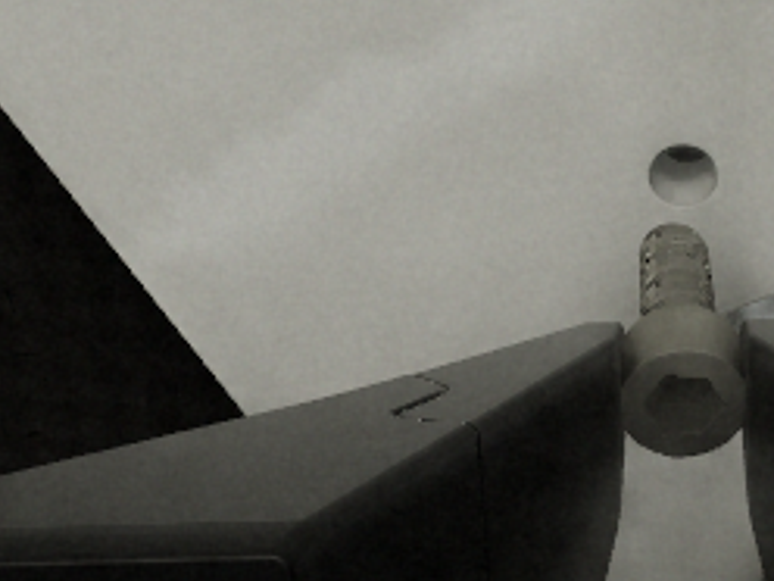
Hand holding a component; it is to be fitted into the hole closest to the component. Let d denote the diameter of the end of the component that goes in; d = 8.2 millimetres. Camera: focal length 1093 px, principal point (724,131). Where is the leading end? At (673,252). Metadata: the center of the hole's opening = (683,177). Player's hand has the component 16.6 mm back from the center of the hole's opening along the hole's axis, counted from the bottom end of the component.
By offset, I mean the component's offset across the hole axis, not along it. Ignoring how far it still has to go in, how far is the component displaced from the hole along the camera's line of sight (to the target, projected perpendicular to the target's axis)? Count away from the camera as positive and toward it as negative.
+1.8 mm

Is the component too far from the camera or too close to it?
Too far from the camera, by 1.8 mm.

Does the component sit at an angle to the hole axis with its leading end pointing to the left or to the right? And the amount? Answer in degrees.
left, 4°

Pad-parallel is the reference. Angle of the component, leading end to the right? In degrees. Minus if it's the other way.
-2

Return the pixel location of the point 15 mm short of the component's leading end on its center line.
(678,325)

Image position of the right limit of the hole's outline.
(717,179)

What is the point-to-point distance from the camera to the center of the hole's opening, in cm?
14.4 cm

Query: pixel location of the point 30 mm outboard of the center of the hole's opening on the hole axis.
(673,302)

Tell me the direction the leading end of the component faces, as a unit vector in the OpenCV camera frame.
[-0.08, -0.41, 0.91]

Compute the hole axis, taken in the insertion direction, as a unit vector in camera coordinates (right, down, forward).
[0.00, -0.41, 0.91]

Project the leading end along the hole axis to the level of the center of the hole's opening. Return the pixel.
(678,188)
